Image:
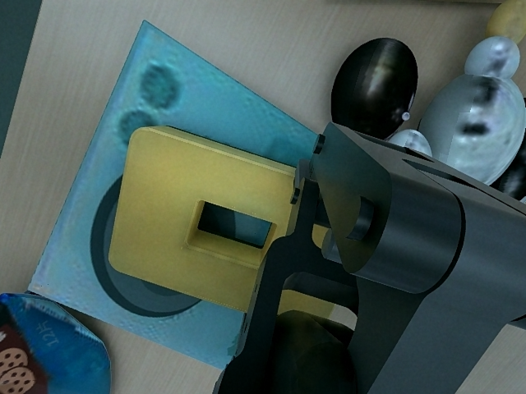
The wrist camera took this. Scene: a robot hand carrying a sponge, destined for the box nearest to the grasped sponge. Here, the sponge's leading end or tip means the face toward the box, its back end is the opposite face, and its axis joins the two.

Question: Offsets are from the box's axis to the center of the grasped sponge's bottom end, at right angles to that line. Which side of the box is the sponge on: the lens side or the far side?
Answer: the lens side

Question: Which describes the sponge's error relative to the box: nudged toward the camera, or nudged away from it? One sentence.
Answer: It's nudged toward the camera.

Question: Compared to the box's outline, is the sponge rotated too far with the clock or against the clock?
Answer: against

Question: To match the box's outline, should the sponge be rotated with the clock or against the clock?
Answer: with

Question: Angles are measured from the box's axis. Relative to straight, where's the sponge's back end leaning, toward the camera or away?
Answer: It's leaning toward the camera.

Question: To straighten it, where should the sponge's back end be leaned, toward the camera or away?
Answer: It should be leaned away from the camera.

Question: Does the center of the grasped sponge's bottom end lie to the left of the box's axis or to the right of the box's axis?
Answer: right

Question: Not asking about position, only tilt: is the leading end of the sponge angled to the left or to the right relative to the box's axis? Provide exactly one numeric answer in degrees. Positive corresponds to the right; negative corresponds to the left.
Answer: 6.1
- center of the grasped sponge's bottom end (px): (240, 219)
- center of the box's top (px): (215, 241)
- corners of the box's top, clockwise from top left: (141, 20), (413, 188), (264, 387), (22, 293)
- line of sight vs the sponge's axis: 20.5°
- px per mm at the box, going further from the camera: 1.7
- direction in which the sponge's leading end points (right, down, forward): [0.03, -0.27, 0.96]
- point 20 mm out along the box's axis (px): (213, 260)
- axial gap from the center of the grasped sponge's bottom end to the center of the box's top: 9.3 mm
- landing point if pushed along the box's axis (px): (240, 212)
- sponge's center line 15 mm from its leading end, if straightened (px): (240, 232)
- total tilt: 6.6°
